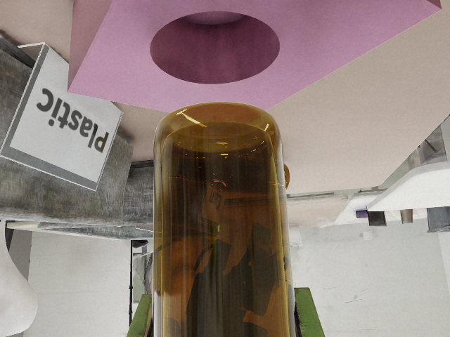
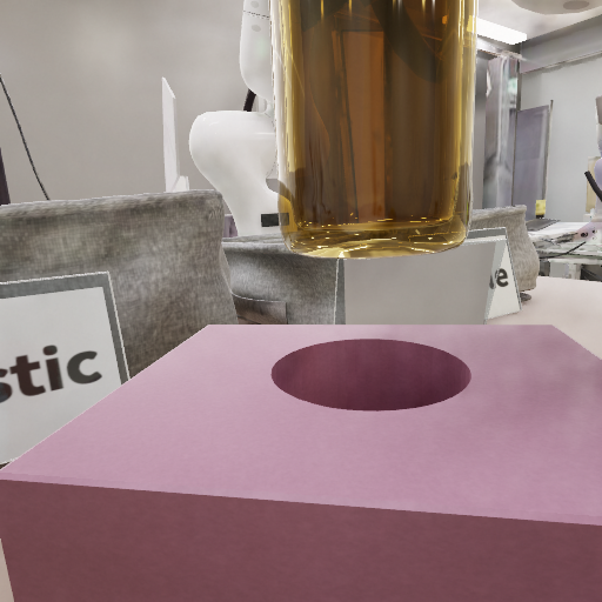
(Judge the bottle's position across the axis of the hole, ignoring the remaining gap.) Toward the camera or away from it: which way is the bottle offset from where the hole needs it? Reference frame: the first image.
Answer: Toward
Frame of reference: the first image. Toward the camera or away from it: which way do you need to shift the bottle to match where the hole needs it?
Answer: Away
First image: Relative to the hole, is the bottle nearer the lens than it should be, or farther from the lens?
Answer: Nearer
